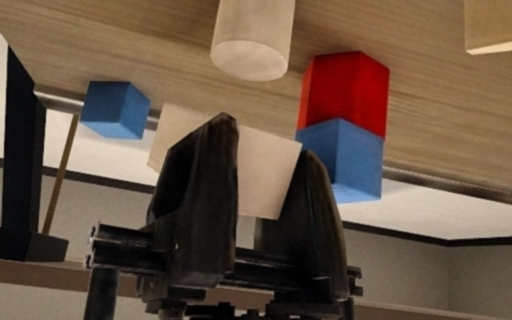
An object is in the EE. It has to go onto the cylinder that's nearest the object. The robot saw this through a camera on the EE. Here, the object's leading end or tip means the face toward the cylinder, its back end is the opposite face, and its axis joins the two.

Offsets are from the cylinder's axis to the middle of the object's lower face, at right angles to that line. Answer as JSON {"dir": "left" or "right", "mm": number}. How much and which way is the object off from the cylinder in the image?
{"dir": "left", "mm": 5.0}
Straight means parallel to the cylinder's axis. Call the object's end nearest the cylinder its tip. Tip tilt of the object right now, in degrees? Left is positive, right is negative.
-8°
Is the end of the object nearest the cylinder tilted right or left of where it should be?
right
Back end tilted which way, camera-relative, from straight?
Away from the camera.
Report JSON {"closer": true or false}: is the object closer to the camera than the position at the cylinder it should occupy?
{"closer": false}
